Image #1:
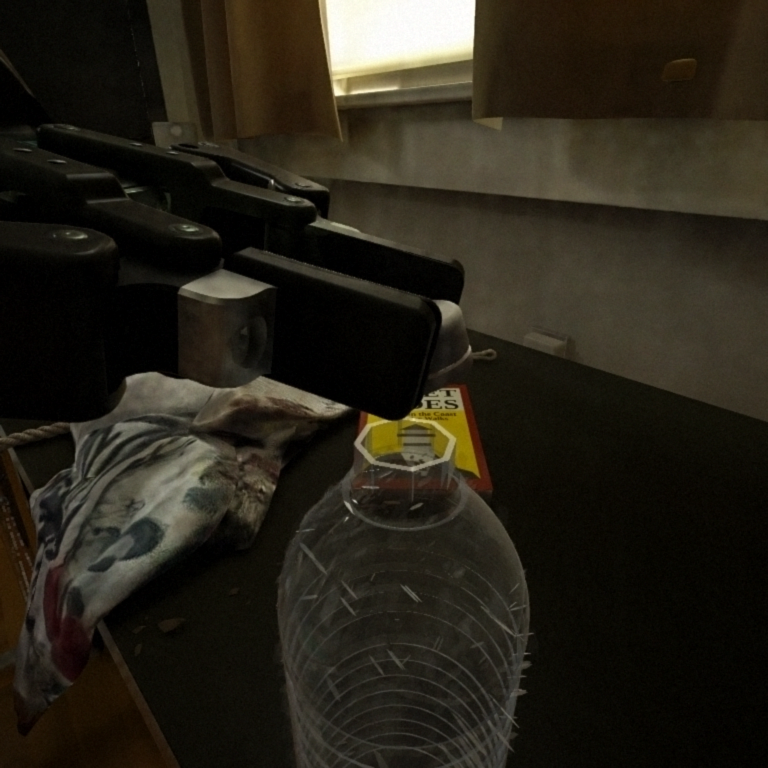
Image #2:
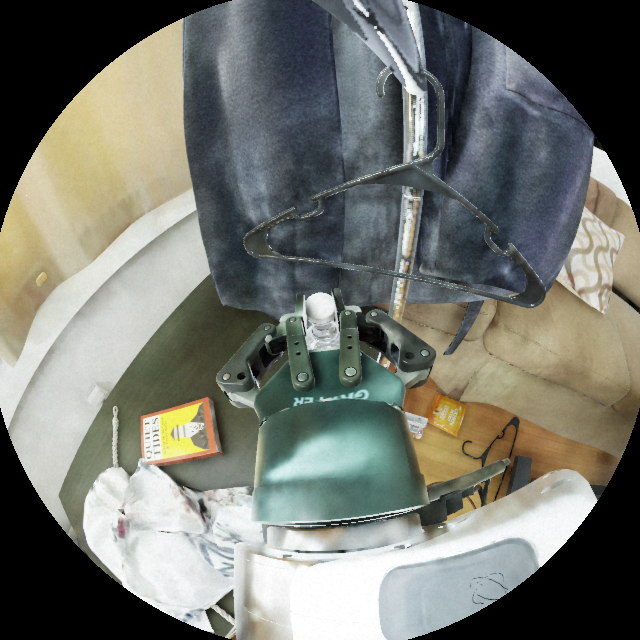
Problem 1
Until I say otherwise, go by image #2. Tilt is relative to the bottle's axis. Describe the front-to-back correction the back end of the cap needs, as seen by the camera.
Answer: Leaning away from the camera
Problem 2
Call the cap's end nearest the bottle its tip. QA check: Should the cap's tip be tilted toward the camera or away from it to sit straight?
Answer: The tip should be tilted 15° toward the camera.
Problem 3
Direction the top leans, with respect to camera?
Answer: Toward the camera.
